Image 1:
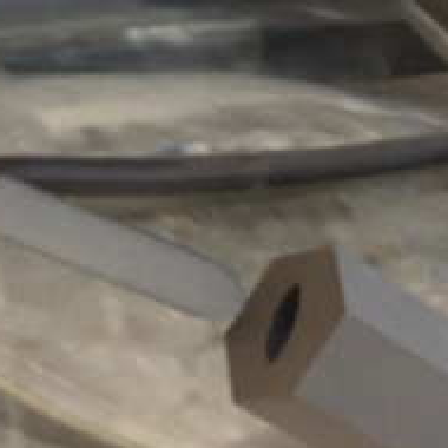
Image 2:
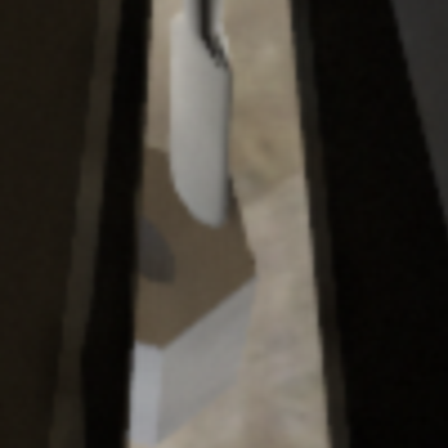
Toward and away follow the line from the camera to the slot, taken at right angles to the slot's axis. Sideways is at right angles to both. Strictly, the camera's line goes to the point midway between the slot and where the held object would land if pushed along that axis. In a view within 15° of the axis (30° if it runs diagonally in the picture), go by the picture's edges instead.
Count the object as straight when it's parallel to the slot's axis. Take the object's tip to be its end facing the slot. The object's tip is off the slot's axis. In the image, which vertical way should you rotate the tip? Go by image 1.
Down

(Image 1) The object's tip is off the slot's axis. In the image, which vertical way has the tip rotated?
Up

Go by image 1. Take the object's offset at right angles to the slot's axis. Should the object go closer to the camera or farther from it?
Closer

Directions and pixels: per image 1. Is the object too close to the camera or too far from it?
Too far

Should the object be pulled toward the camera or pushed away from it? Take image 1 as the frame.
pulled
